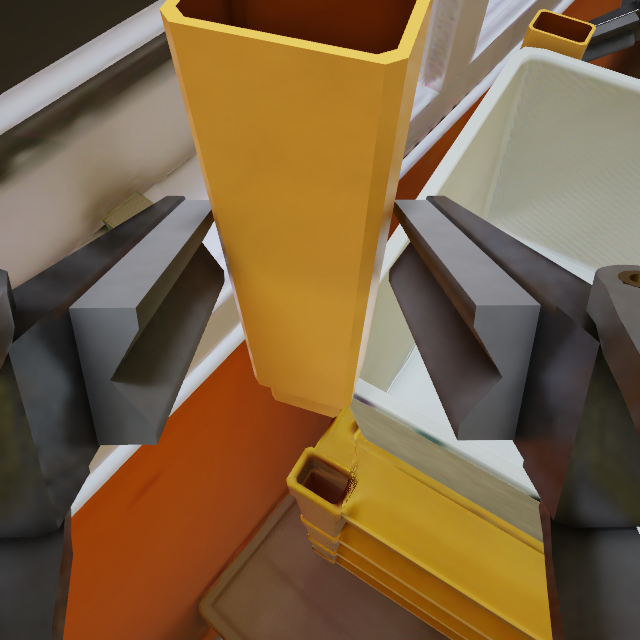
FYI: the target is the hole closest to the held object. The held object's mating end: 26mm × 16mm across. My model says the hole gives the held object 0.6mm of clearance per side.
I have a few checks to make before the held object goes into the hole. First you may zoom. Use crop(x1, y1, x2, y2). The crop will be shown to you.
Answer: crop(130, 240, 450, 560)
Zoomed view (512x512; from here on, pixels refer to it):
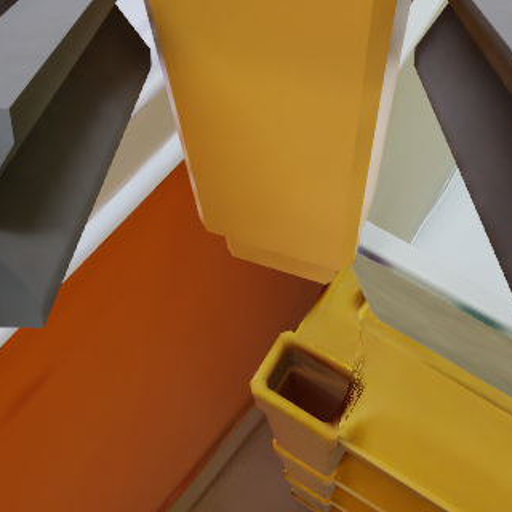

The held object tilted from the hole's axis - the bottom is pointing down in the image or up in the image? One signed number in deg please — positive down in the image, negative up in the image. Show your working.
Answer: Bottom at (289, 239)
50 mm back along its center line: (286, 135)
If it were straight, that would be at (280, 141)
The difference has a component of 6.6 px up in the image
At about 4.9 px/mm, that's 6.6 / 4.9 = 1.3 mm
Its top leans asin(1.3 / 50) = 1° that way, so its bottom points down in the image
Answer: +1

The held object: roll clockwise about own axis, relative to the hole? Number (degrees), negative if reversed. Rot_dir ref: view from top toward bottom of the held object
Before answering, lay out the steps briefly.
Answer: Across its bottom, its midline runs from (237, 223) to (342, 255)
Matched to the hole, that would run from (243, 212) to (337, 266)
So it's rolled about 14° counterclockwise
Answer: -14

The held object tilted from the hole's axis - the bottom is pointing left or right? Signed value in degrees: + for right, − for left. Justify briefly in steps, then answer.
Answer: Bottom at (289, 239)
50 mm back along its center line: (286, 135)
If it were straight, that would be at (280, 141)
The difference has a component of 5.8 px right
At about 5.52 px/mm, that's 5.8 / 5.52 = 1.1 mm
Its top leans asin(1.1 / 50) = 1° that way, so its bottom points left
Answer: -1

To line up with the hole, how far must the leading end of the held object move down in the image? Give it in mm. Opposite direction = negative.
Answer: +10.3

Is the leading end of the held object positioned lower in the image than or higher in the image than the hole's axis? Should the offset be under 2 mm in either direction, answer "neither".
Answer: Higher
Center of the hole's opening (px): (307, 384)
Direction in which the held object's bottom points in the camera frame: [-0.01, 0.50, 0.87]

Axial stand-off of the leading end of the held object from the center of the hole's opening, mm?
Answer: Can't tell exactly from nearly end-on: probably 93 to 124 mm. A side view would help.
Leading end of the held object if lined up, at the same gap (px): (302, 281)
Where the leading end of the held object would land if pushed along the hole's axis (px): (299, 355)
